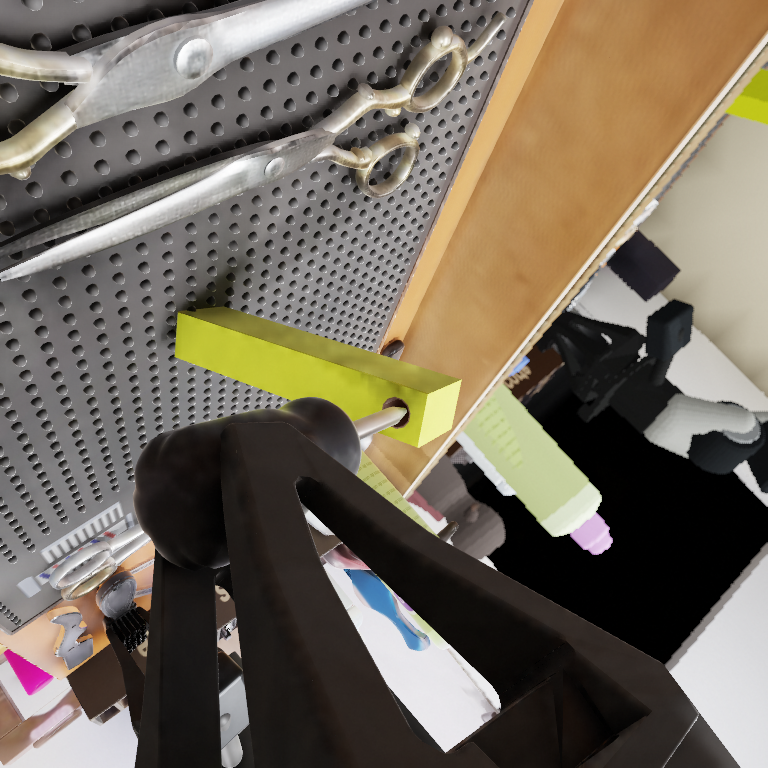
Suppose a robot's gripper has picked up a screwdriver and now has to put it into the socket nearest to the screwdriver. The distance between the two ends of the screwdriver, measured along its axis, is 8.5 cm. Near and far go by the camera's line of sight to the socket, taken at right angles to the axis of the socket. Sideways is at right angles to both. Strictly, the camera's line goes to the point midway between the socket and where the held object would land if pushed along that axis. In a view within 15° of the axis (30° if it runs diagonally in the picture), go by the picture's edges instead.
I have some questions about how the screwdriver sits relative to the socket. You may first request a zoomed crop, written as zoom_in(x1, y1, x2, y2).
zoom_in(360, 330, 490, 460)
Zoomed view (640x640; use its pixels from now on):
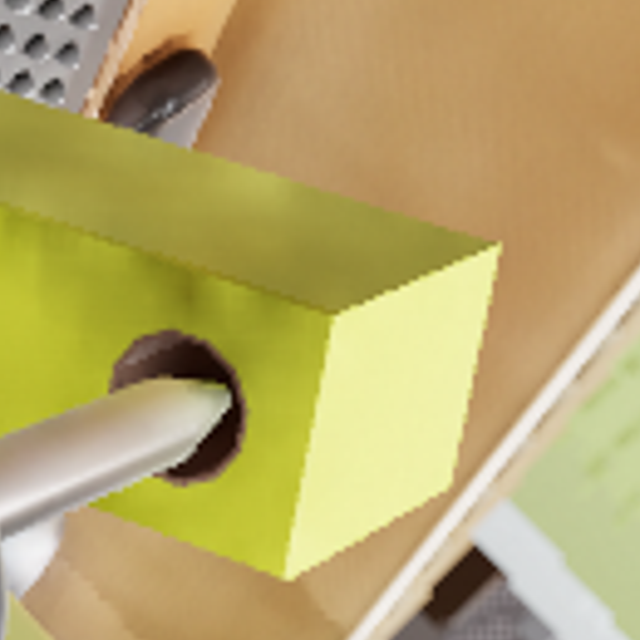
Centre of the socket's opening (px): (176, 408)
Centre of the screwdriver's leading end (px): (221, 396)
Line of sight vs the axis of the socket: 32 degrees
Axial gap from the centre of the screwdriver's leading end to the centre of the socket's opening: 1.7 mm
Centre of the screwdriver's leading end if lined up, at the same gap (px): (162, 414)
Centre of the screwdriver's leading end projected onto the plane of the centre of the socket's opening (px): (235, 390)
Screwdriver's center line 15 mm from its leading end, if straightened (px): (87, 456)

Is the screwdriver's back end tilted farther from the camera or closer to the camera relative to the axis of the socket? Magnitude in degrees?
1 degree closer

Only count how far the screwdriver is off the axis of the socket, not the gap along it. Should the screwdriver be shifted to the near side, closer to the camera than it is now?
No
